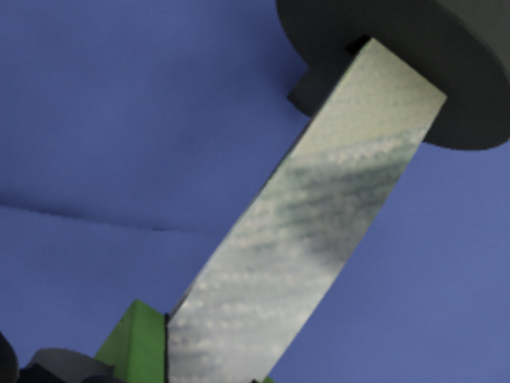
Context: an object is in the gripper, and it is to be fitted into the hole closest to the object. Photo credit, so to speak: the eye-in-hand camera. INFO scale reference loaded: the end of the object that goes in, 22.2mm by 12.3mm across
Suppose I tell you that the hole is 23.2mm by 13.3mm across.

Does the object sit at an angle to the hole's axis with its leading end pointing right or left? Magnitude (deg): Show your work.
Leading end at (400, 74)
50 mm back along its center line: (279, 255)
If it were straight, that would be at (281, 256)
The difference has a component of 1.9 px left
At about 4.76 px/mm, that's 1.9 / 4.76 = 0.4 mm
Its tail end leans asin(0.4 / 50) = 0° that way
Final answer: 0°
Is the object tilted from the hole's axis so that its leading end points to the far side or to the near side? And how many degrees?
1° to the near side
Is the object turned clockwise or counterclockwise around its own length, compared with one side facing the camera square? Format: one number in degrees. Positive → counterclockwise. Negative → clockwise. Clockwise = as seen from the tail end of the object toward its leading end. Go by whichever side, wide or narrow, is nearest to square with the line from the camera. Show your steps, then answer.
Across its leading end, its midline runs from (363, 45) to (435, 102)
Square to the camera, that would run from (361, 49) to (439, 99)
So it's rolled about 12° clockwise
Final answer: -12
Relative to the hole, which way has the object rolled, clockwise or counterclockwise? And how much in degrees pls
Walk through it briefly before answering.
Across its leading end, its midline runs from (363, 45) to (435, 102)
Matched to the hole, that would run from (365, 44) to (433, 102)
So it's rolled about 6° counterclockwise
Final answer: 6° counterclockwise
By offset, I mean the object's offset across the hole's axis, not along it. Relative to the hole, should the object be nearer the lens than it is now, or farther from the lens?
Farther
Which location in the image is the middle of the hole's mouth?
(389, 71)
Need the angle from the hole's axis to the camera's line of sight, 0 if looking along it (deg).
64
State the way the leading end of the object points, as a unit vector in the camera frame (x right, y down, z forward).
[0.56, -0.76, 0.32]
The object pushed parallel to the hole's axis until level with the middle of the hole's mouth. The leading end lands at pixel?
(401, 72)
